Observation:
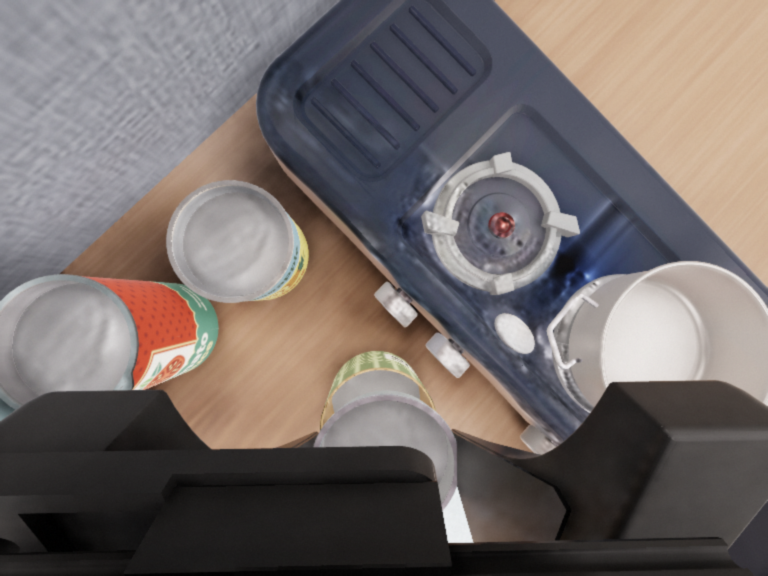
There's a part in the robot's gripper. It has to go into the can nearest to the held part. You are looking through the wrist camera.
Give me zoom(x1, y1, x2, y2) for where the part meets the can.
zoom(230, 326, 480, 576)
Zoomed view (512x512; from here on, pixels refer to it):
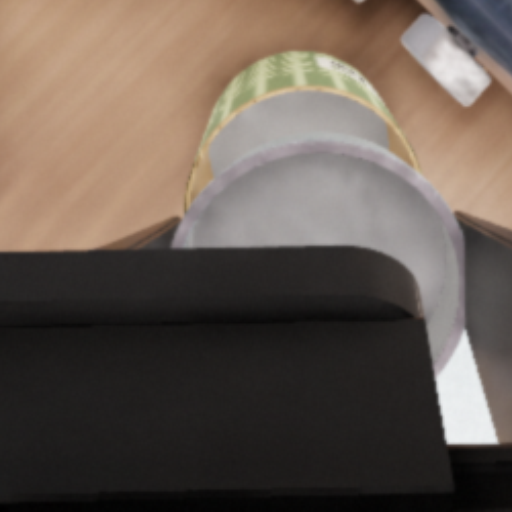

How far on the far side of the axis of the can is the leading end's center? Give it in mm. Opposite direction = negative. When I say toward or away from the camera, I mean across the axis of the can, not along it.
1.7

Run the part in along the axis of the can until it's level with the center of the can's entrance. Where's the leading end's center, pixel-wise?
[311, 212]

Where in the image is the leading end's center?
[318, 257]

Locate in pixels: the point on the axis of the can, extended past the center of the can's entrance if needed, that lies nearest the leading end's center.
[312, 251]

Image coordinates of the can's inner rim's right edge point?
[419, 186]

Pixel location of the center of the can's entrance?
[306, 206]

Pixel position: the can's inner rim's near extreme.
[289, 91]

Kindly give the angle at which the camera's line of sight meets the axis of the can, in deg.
23°

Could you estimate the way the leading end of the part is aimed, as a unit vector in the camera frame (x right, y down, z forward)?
[-0.02, -0.08, 1.00]

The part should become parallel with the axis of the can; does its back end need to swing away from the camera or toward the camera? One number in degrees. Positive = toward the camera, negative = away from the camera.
6

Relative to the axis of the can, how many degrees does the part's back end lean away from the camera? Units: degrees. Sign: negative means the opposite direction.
6

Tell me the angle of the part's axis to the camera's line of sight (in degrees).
32°
